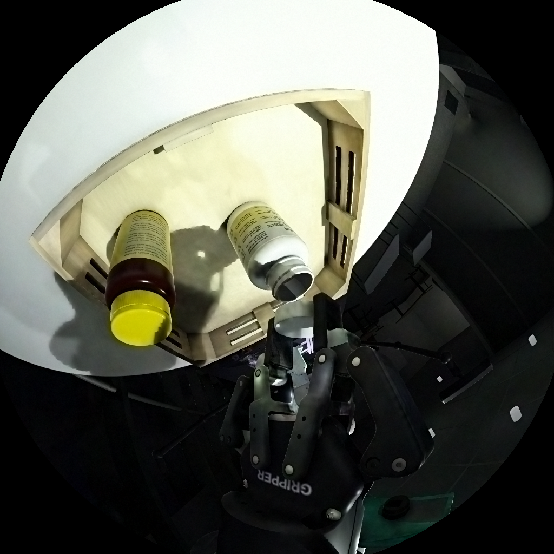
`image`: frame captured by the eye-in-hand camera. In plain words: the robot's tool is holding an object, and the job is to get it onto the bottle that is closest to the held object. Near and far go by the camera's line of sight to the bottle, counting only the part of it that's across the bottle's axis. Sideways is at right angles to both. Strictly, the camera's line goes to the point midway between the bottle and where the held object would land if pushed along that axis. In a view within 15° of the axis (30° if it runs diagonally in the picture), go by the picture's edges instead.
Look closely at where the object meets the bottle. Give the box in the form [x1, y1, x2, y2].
[240, 260, 360, 380]
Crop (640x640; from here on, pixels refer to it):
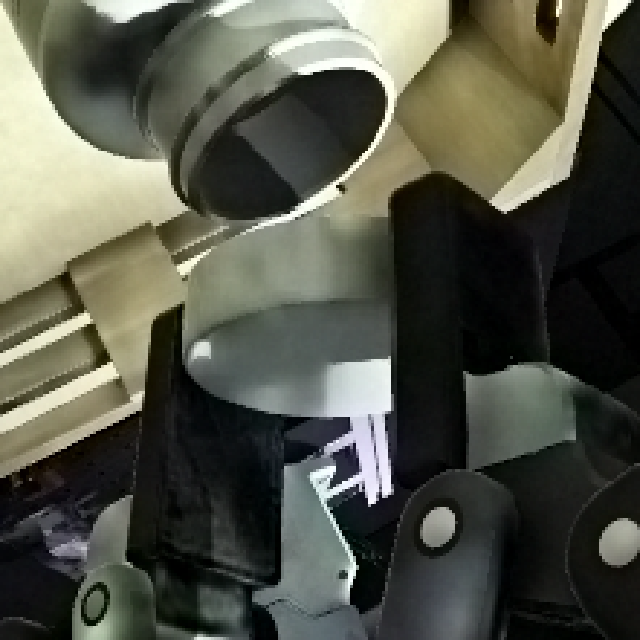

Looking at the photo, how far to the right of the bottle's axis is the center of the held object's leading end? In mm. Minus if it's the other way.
-6.1

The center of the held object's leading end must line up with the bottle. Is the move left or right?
right

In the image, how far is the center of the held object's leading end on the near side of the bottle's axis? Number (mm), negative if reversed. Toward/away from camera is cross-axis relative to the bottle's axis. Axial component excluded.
3.1

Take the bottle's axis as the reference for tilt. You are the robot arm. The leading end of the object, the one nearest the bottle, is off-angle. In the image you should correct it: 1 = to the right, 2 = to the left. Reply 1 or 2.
2

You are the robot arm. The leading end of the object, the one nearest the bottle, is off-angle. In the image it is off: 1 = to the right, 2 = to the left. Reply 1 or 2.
1

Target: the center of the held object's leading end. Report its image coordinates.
(337, 290)

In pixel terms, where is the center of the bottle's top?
(296, 148)

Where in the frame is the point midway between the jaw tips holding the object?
(332, 268)

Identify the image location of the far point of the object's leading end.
(369, 347)

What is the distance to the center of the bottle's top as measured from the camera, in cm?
15.8 cm

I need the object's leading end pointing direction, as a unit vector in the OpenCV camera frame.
[0.03, -0.80, 0.60]

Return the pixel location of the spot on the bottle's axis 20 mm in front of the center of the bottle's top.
(366, 251)

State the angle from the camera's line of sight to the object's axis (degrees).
64

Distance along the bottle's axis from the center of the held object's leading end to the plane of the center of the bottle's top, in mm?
23.8 mm

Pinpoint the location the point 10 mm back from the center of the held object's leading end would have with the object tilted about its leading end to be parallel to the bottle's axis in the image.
(375, 349)

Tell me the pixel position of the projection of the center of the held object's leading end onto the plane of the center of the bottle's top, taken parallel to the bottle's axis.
(254, 162)
